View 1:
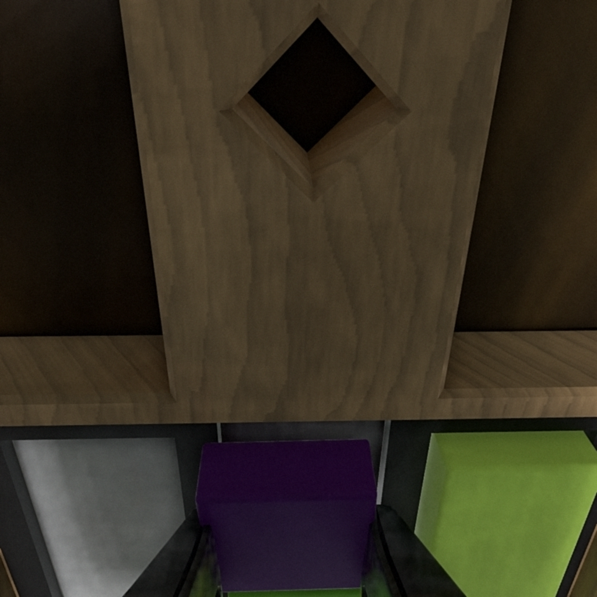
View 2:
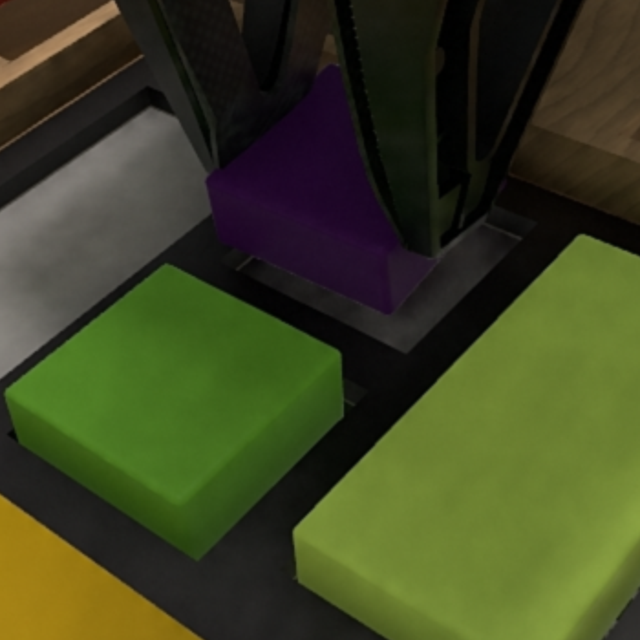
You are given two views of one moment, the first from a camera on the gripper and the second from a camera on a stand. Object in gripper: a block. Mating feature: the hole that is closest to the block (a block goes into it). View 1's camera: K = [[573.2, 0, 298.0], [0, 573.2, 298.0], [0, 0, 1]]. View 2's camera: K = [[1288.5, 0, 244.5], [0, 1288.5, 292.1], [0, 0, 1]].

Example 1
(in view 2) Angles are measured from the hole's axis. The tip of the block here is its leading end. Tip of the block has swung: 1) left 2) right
2
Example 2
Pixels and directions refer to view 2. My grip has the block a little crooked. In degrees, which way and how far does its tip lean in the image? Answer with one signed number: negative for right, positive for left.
-4°
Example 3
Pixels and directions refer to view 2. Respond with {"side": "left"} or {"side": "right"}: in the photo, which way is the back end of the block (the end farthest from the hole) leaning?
{"side": "left"}
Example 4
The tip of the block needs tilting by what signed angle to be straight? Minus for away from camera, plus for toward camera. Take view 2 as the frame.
+4°
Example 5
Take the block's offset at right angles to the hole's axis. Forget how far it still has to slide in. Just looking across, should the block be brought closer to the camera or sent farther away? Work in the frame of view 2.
closer
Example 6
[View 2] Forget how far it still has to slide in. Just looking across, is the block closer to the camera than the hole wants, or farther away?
farther away
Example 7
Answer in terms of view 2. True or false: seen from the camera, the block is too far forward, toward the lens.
False
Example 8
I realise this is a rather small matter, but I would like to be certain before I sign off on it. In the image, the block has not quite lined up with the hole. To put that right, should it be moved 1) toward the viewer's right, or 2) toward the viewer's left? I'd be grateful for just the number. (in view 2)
1
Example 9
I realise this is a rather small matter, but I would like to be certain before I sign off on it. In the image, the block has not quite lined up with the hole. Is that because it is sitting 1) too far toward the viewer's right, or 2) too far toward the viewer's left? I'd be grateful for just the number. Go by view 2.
2
